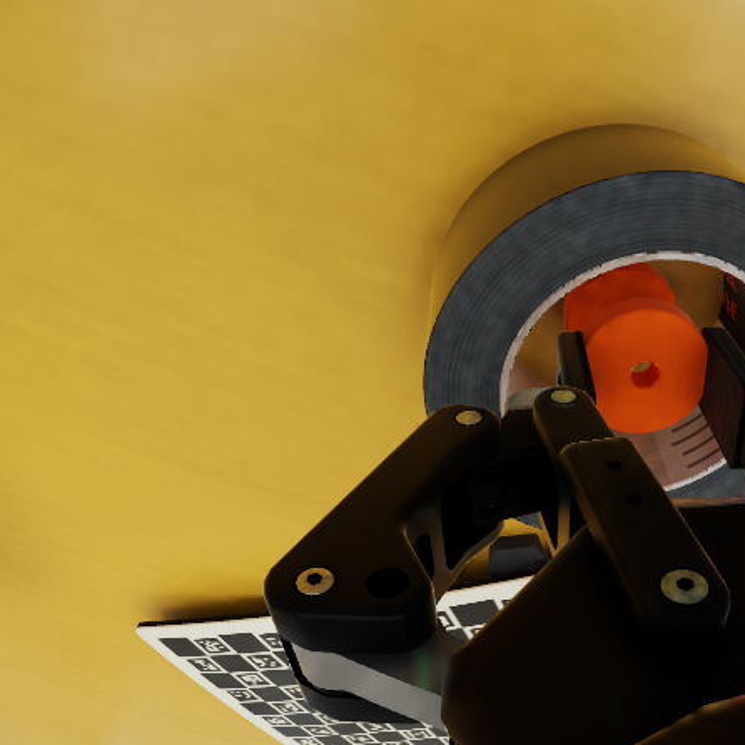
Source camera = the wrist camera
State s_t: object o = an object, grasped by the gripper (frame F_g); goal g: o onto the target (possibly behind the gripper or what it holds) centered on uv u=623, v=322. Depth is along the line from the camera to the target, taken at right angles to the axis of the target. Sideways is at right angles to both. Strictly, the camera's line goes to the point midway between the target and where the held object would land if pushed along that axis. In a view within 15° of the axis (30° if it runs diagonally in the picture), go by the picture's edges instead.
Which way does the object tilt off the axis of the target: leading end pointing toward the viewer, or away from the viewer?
away
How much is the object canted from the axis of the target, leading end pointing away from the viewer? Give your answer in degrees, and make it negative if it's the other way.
9.2
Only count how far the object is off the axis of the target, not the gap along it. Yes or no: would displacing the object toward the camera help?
No
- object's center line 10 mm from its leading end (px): [645, 375]
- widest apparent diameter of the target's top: 114 px
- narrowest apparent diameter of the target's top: 96 px
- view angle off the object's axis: 27.1°
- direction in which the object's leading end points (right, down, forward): [-0.01, -0.41, 0.91]
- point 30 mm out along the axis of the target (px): [646, 376]
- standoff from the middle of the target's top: 28 mm
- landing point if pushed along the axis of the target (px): [617, 309]
